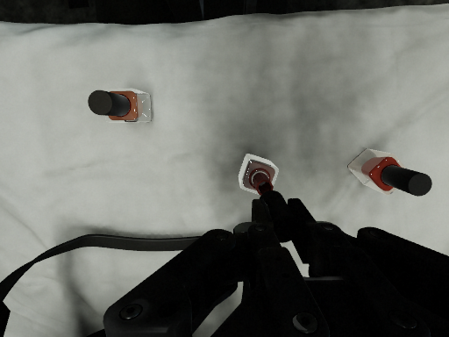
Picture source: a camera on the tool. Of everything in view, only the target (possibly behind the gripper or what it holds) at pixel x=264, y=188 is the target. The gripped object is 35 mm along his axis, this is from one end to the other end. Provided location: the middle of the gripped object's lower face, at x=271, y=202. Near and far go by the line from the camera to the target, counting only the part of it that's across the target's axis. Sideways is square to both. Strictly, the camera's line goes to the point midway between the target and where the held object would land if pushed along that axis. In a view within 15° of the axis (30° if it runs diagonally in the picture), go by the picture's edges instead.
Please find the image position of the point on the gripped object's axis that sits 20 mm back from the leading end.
x=277, y=216

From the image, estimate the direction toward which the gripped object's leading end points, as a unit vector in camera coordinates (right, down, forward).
[-0.03, -0.31, 0.95]

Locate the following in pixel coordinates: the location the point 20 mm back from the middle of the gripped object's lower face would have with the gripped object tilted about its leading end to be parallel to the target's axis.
x=276, y=212

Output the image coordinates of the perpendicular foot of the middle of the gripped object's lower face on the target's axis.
x=268, y=195

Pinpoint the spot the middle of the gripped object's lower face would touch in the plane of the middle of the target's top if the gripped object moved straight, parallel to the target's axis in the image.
x=266, y=194

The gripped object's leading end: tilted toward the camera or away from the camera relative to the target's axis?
Toward

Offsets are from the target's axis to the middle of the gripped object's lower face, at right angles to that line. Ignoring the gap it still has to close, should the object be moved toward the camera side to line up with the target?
Yes
